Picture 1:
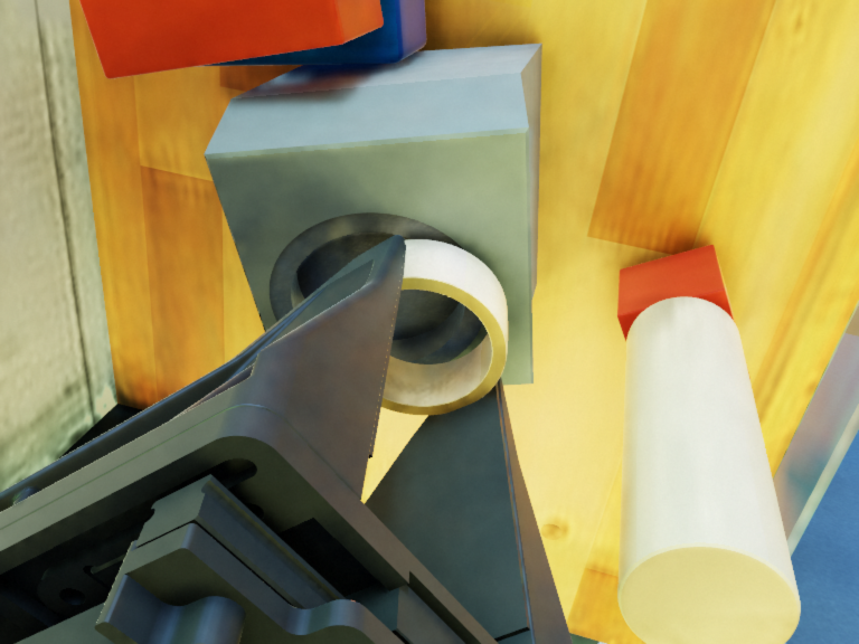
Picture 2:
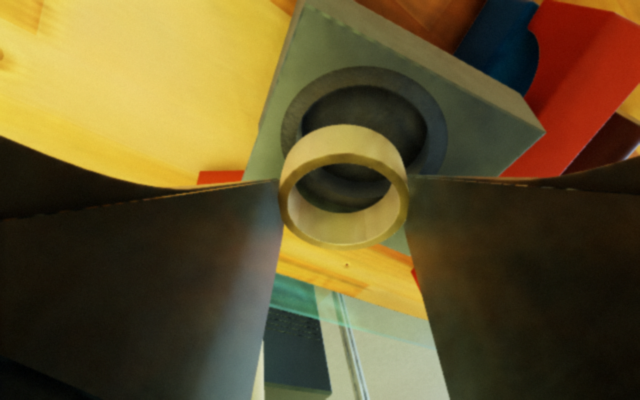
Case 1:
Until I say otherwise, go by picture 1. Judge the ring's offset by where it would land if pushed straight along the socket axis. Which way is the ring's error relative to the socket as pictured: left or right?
Right
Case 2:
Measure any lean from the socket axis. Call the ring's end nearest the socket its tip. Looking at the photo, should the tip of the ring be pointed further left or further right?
It should be pointed further left.
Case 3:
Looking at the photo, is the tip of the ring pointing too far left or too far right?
It's pointing too far right.
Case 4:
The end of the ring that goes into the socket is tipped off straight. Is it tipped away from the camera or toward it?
away
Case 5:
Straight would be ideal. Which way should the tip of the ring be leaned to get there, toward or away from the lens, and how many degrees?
Toward the lens, 5°
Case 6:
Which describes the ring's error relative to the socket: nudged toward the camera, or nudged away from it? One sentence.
It's nudged toward the camera.
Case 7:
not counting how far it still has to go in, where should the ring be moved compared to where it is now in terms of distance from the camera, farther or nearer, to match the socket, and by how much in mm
farther, 1.5 mm
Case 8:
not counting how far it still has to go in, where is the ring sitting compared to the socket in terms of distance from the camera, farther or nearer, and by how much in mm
nearer, 1.5 mm
